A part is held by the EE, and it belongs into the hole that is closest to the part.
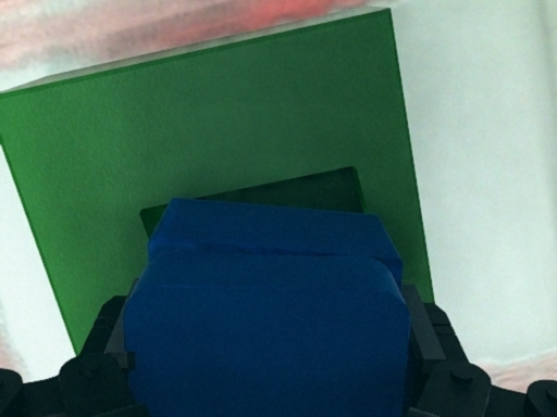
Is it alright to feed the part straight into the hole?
Not yet. Twist the part 17.3° counterclockwise, as seen from its rear end. Shift the part 3.7 mm to the near side. Then slide it straight in.
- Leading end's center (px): (273, 293)
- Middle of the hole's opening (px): (274, 279)
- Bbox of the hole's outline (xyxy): [139, 162, 399, 383]
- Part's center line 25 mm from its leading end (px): (273, 331)
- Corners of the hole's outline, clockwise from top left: (139, 209), (367, 162), (399, 344), (190, 383)
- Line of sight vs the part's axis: 24.5°
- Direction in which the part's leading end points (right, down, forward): [-0.01, -0.29, 0.96]
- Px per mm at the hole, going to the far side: 2.9
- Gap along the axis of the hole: 2.5 mm
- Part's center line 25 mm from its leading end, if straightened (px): (272, 333)
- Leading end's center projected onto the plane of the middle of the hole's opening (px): (273, 290)
